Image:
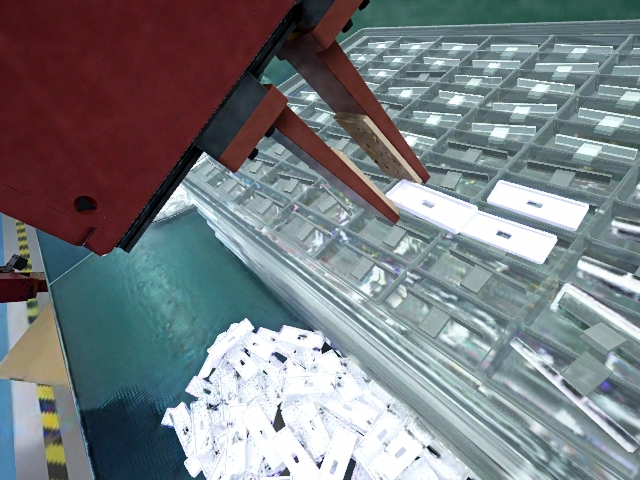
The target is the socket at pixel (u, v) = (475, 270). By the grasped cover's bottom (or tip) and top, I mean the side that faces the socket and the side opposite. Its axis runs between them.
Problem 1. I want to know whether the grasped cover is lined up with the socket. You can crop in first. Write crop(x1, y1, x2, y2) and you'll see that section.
crop(320, 100, 640, 420)
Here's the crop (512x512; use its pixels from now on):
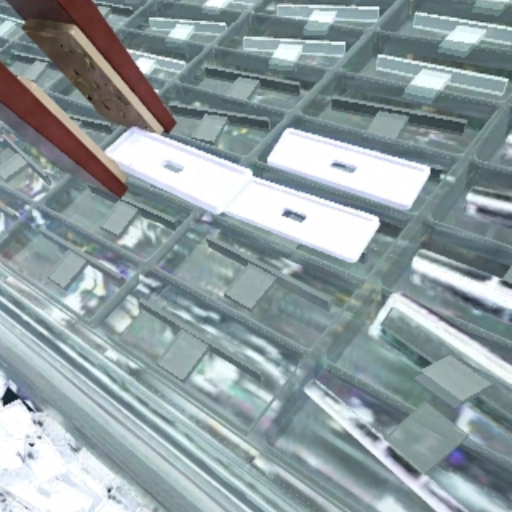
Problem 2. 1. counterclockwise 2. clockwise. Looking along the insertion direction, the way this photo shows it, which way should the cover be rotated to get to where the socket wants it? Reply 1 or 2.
1
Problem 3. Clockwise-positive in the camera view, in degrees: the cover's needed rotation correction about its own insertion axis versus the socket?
-5°
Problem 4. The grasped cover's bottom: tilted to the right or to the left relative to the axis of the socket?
right
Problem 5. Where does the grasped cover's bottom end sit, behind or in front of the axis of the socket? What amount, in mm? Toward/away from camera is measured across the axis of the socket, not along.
13 mm behind
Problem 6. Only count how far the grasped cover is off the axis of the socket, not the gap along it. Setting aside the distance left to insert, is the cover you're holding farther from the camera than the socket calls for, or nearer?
Farther
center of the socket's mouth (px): x=249, y=273
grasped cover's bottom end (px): x=173, y=170
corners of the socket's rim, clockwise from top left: x=201, y=213, x=362, y=283, x=310, y=350, x=153, y=264
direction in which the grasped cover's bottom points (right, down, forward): [0.42, 0.64, 0.65]
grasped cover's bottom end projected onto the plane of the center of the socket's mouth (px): x=182, y=236
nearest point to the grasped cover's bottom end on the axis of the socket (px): x=247, y=204
